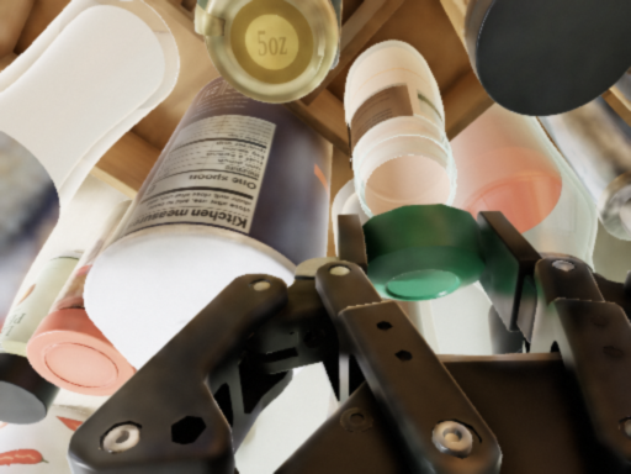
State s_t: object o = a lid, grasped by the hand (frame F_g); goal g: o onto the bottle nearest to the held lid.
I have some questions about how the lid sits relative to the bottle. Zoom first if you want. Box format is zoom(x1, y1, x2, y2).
zoom(290, 110, 510, 330)
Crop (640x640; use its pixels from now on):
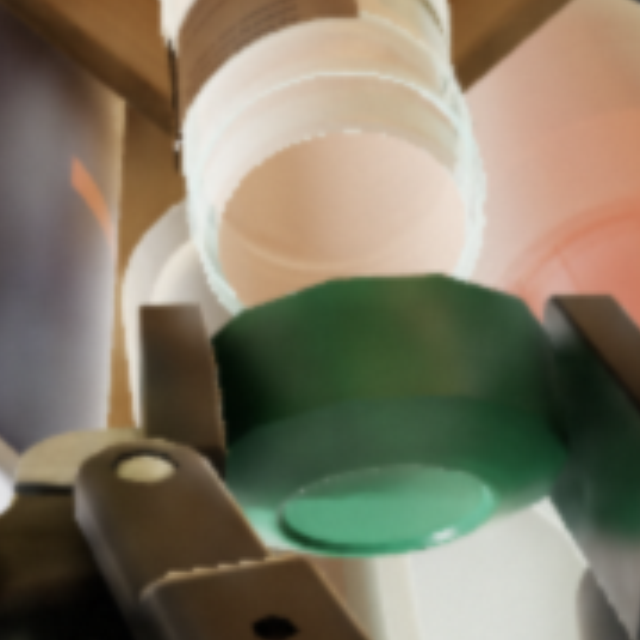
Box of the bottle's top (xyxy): [201, 120, 485, 353]
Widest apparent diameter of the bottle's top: 288 px
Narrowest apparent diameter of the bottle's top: 232 px
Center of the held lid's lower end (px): [364, 371]
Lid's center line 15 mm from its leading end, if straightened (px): [378, 461]
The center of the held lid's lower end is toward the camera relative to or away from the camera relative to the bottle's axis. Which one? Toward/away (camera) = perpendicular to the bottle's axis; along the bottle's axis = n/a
Away
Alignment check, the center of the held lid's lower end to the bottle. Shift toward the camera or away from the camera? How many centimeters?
Toward, 0.30 cm
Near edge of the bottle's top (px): [321, 121]
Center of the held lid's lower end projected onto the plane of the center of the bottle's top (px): [346, 263]
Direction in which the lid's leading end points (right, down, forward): [-0.02, -0.87, 0.49]
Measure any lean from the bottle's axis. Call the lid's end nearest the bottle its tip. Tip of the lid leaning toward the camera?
Yes
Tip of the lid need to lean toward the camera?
No
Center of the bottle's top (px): [341, 244]
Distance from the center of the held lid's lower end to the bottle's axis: 0.30 cm
